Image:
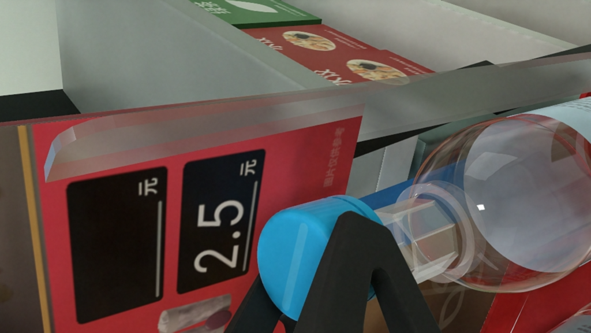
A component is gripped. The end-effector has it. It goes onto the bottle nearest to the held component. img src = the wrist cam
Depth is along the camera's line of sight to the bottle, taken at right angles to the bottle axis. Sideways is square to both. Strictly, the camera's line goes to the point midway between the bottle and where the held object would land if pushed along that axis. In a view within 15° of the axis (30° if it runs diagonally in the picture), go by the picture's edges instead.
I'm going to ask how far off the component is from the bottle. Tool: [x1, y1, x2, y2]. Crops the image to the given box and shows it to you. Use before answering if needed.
[220, 103, 450, 333]
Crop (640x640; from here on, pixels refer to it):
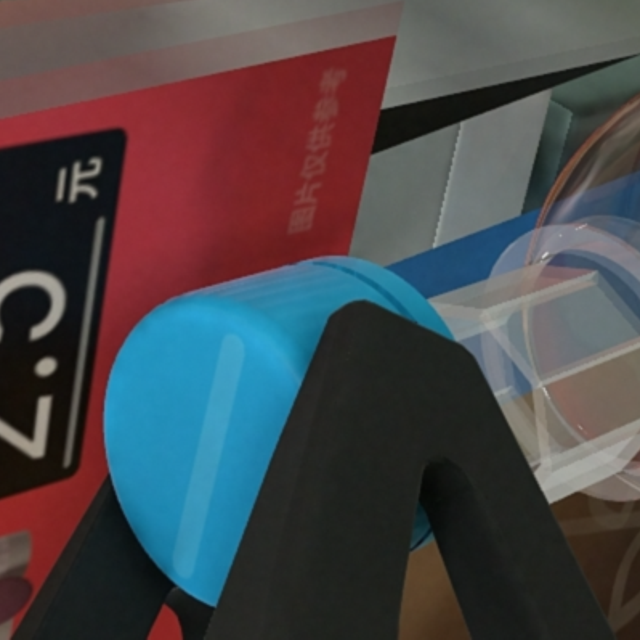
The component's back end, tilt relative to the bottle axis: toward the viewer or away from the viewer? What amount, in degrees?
13.0° toward
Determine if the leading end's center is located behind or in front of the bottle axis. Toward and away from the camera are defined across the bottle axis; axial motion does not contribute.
In front
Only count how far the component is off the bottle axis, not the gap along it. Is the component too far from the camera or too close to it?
Too close to the camera, by 3.5 mm.
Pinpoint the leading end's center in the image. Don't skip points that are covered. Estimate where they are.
[350, 406]
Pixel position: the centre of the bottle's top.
[466, 409]
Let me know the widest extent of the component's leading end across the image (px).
309
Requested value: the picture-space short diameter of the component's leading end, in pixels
230
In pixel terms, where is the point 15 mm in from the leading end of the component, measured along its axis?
[248, 444]
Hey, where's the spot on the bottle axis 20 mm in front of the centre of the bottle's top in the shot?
[319, 466]
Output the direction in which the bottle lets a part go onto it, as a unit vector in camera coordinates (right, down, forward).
[0.81, -0.19, 0.55]
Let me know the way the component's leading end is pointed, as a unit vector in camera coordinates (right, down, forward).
[0.68, -0.12, 0.72]
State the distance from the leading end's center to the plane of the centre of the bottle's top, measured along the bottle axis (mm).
16.4
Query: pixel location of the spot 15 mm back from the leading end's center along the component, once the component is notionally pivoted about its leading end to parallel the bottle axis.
[227, 451]
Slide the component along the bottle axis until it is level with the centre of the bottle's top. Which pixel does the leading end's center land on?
[470, 361]
